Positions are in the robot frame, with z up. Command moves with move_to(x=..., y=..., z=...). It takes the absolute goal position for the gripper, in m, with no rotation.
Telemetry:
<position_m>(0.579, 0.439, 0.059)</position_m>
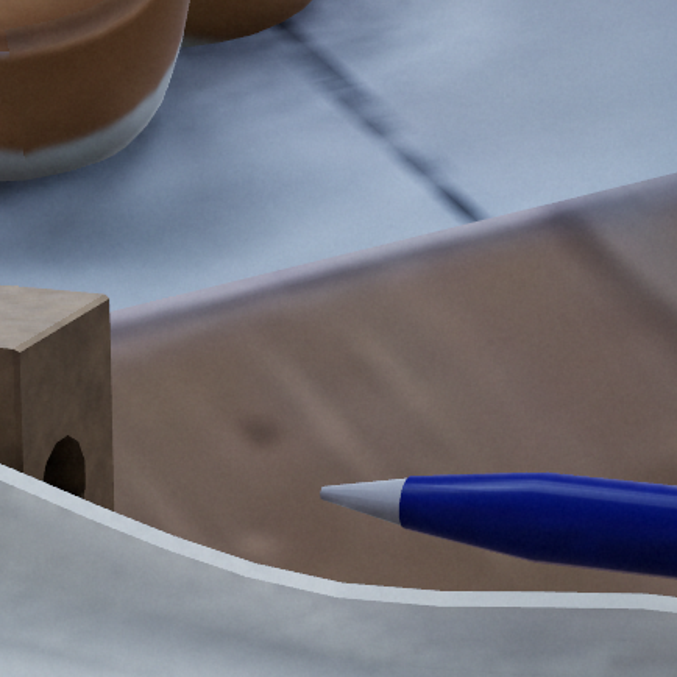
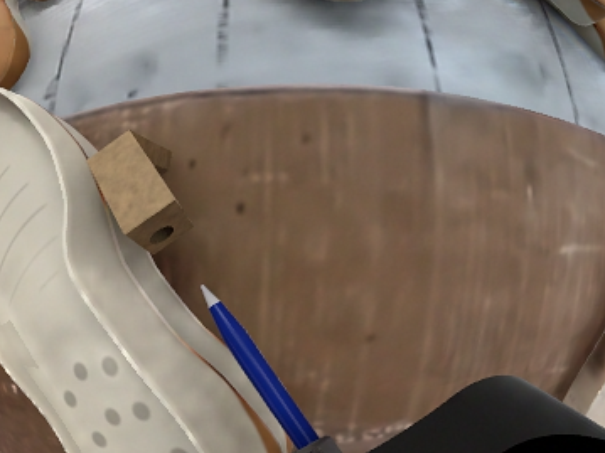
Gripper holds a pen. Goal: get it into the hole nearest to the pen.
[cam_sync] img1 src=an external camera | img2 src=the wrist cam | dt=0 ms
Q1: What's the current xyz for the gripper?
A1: (0.579, 0.439, 0.059)
